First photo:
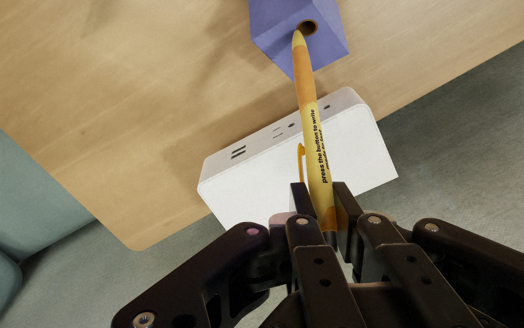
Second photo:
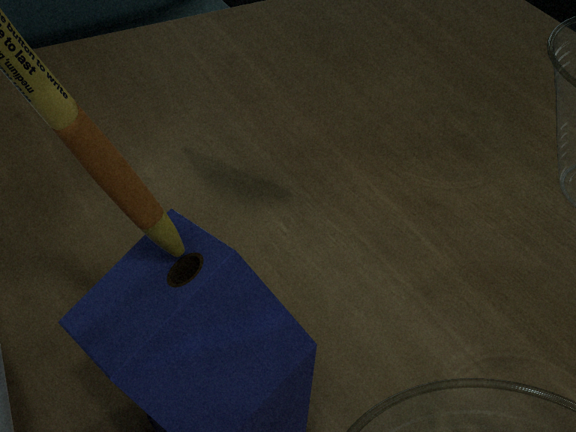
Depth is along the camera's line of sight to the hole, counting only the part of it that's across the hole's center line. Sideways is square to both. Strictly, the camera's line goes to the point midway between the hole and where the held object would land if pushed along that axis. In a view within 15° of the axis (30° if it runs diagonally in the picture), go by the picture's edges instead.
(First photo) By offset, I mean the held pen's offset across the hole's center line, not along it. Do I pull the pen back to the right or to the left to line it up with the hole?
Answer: right

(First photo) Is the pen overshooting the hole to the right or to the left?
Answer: left

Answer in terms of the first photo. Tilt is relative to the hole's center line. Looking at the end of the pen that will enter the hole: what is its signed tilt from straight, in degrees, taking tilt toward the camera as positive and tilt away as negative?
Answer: -1.9°
